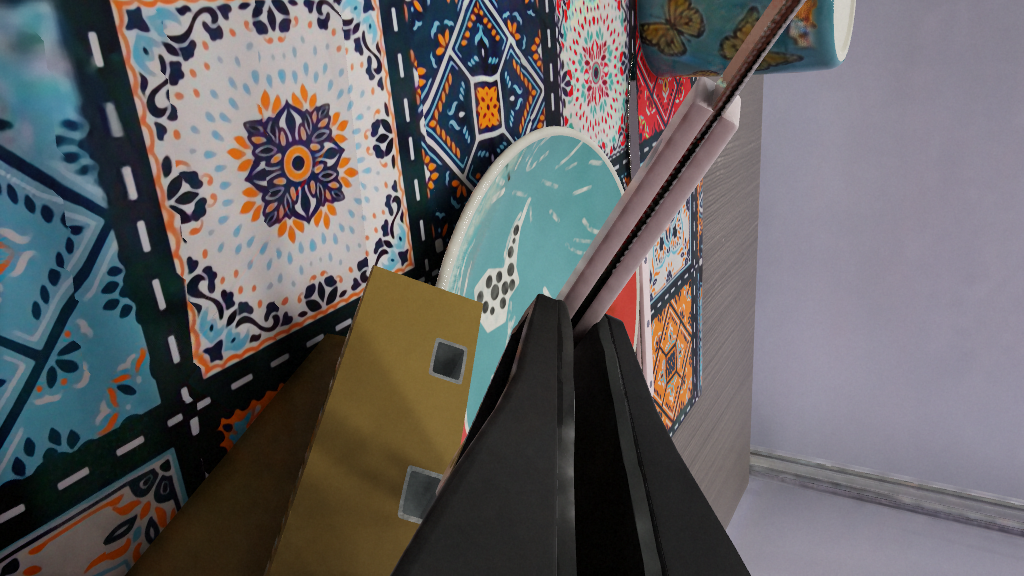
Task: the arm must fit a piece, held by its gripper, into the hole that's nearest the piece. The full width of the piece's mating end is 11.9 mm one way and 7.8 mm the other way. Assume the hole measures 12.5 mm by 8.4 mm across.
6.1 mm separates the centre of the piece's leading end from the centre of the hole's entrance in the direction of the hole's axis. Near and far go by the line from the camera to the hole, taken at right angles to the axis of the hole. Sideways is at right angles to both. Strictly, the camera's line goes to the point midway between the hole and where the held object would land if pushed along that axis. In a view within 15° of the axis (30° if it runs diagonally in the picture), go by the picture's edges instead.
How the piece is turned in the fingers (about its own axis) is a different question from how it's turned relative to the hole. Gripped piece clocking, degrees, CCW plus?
-14°

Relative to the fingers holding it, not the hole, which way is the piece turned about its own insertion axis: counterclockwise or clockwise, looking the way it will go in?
Clockwise

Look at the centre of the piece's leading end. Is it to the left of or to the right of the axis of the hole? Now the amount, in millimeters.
Right, 5.7 mm

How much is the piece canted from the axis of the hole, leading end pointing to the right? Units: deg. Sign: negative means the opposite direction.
-1

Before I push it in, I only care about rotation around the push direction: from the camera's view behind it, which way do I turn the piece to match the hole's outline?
Counterclockwise

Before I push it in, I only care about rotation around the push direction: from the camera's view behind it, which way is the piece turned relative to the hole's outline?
Clockwise

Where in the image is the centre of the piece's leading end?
(453, 490)

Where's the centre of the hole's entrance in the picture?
(422, 495)

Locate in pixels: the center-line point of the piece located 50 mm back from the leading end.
(538, 364)

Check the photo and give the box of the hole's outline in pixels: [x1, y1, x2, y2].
[401, 469, 442, 522]

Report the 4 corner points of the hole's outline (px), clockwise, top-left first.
(410, 469), (442, 479), (434, 522), (401, 513)

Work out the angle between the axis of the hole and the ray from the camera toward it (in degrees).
35 degrees

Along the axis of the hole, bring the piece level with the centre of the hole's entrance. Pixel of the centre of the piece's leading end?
(445, 503)
